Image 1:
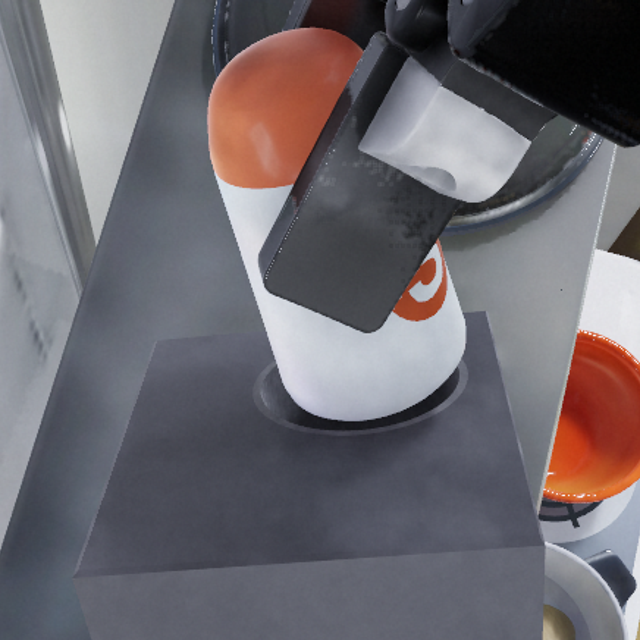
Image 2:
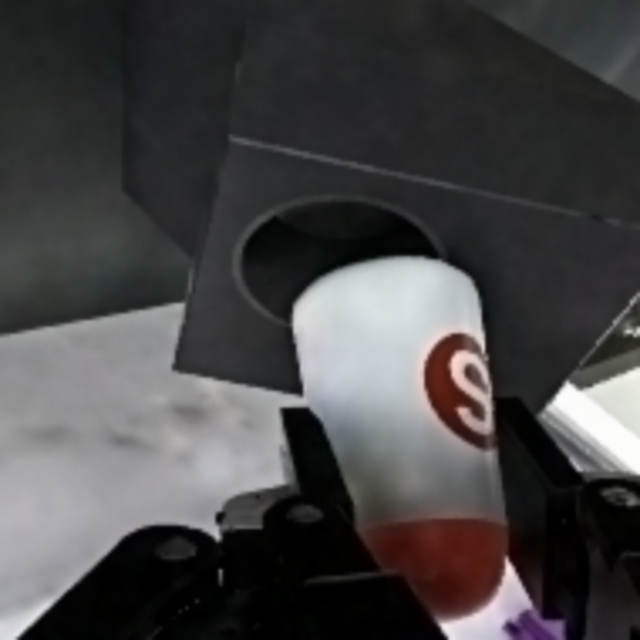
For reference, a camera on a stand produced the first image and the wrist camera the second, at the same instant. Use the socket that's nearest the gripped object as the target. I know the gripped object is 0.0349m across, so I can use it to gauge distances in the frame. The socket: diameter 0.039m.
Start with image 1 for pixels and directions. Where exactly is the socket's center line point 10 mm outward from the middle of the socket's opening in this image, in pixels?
[354, 332]
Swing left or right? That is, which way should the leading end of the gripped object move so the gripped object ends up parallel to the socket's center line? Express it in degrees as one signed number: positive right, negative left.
-10.8
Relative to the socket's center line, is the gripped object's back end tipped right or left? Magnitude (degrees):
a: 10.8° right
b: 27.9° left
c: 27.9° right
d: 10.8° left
d
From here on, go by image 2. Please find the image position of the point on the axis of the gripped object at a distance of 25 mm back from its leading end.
[400, 419]
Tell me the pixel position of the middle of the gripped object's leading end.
[381, 294]
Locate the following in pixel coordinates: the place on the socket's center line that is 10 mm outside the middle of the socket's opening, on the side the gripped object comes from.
[336, 311]
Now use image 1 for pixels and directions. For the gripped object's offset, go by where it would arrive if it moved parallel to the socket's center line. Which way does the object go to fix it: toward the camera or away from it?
Away from the camera, 8 mm.
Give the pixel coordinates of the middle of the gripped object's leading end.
[376, 364]
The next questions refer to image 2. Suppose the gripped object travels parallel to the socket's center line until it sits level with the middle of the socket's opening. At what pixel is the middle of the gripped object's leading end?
[382, 267]
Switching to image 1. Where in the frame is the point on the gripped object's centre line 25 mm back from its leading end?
[340, 250]
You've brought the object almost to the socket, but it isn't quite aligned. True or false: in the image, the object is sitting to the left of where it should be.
False
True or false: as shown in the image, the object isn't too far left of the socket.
True
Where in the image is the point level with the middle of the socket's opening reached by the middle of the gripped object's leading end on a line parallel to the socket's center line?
[379, 397]
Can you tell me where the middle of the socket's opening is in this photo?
[359, 380]
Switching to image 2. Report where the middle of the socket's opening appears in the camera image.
[338, 272]
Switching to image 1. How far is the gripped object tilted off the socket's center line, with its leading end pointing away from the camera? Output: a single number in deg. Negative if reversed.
11.6
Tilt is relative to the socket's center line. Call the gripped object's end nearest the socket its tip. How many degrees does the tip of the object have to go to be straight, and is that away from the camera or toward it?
11.6°, toward the camera
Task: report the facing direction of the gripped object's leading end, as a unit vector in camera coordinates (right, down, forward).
[0.29, 0.63, 0.72]
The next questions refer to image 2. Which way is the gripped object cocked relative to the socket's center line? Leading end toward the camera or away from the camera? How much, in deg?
13.4° toward
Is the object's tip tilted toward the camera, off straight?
Yes.
